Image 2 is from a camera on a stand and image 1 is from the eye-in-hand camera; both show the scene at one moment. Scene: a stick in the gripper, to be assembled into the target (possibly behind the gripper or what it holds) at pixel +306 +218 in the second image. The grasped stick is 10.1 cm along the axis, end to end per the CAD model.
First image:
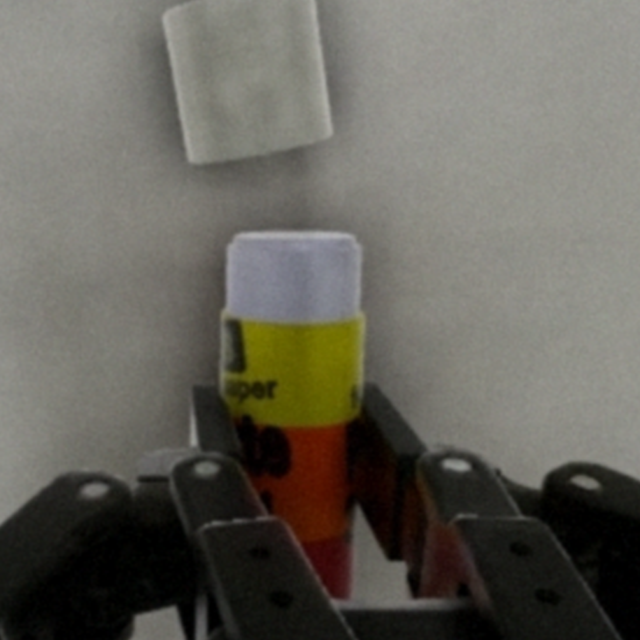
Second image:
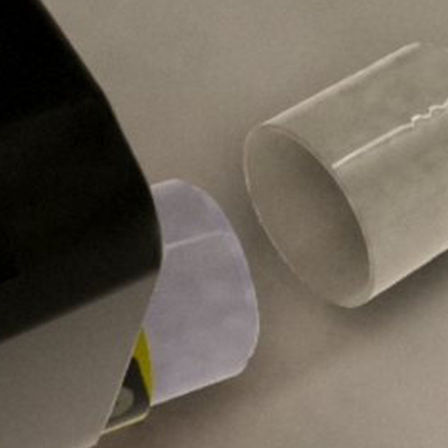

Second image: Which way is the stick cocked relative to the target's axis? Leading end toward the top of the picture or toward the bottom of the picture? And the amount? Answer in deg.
12 deg down
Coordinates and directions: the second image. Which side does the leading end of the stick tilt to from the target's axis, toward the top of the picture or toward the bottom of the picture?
down
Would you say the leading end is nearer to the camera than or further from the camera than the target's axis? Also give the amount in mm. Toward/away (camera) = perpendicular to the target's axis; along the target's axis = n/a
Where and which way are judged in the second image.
5.7 mm nearer
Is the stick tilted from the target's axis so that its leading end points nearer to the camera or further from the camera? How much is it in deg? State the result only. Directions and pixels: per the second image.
1 deg nearer
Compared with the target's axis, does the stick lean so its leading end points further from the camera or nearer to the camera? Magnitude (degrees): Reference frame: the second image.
1 deg nearer
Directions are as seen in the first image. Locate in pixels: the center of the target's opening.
[259, 147]
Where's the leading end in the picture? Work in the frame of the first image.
[293, 234]
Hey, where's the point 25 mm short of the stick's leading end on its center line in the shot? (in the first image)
[290, 354]
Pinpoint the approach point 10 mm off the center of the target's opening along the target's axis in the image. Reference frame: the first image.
[266, 196]
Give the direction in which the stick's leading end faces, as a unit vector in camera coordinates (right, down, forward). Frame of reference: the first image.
[-0.01, -0.98, -0.18]
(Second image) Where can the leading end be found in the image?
[217, 273]
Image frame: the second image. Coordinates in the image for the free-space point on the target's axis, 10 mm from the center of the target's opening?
[250, 251]
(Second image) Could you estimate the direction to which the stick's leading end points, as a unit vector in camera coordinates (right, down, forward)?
[0.83, -0.30, 0.47]
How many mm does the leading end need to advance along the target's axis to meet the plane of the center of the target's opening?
18.2 mm
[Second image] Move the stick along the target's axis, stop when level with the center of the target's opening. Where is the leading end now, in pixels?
[323, 210]
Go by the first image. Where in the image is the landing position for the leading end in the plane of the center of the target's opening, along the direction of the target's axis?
[280, 145]
